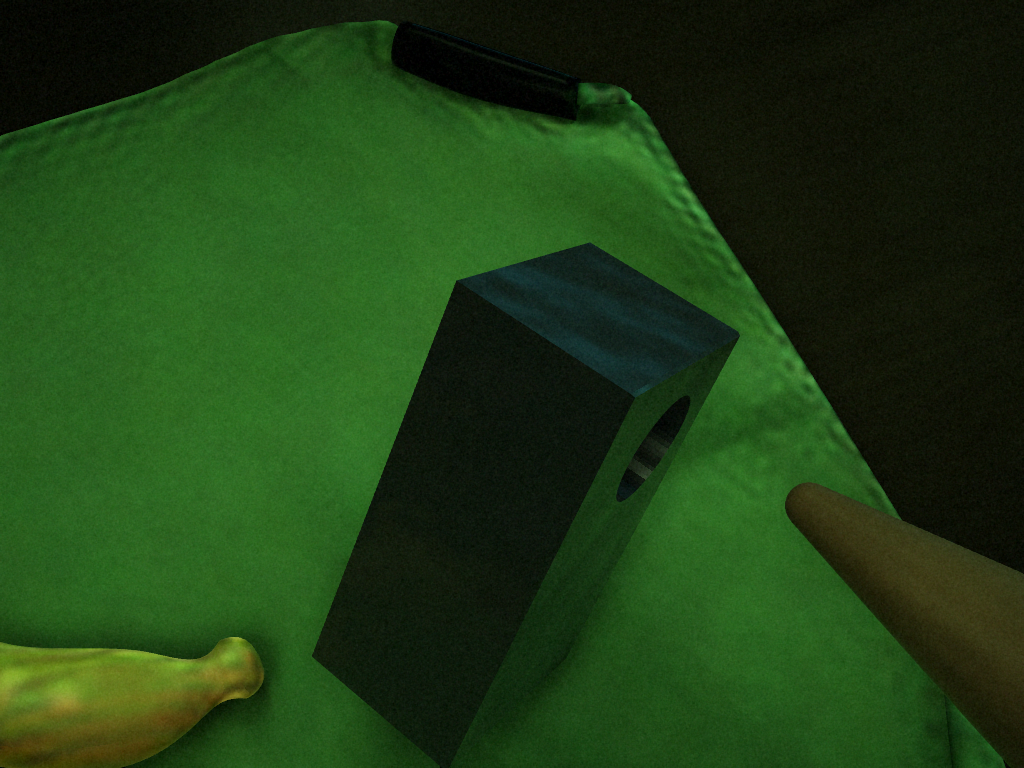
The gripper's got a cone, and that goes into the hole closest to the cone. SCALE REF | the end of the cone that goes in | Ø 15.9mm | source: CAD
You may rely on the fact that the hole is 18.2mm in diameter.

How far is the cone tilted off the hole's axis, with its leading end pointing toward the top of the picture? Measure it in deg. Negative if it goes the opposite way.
+3
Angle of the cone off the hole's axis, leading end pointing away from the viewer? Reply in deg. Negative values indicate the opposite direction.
-6
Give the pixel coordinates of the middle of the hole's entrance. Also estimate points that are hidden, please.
[653, 449]
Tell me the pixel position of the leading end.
[789, 491]
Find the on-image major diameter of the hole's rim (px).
127 px
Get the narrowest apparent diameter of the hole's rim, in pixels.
26 px
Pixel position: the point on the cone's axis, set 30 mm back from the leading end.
[981, 632]
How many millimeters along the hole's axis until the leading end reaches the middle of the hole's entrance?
19.0 mm
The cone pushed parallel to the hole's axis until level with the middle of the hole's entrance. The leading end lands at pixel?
[674, 416]
